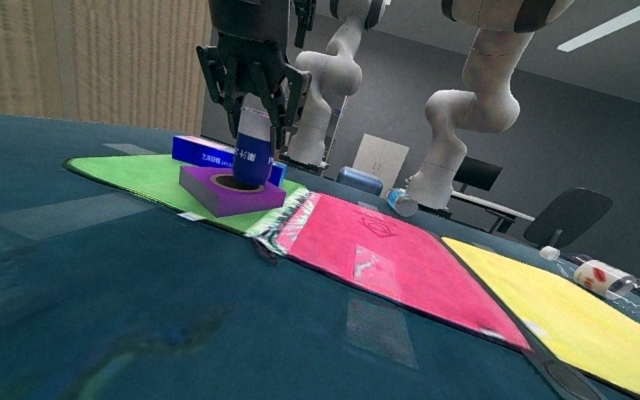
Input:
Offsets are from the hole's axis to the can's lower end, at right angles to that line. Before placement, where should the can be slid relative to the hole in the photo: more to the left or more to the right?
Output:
It should be slid more to the left.

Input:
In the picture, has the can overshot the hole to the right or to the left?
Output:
It has overshot to the right.

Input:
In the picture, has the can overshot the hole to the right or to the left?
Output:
It has overshot to the right.

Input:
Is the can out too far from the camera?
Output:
Yes

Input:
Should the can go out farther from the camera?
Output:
No

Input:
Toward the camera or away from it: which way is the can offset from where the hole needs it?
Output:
Away
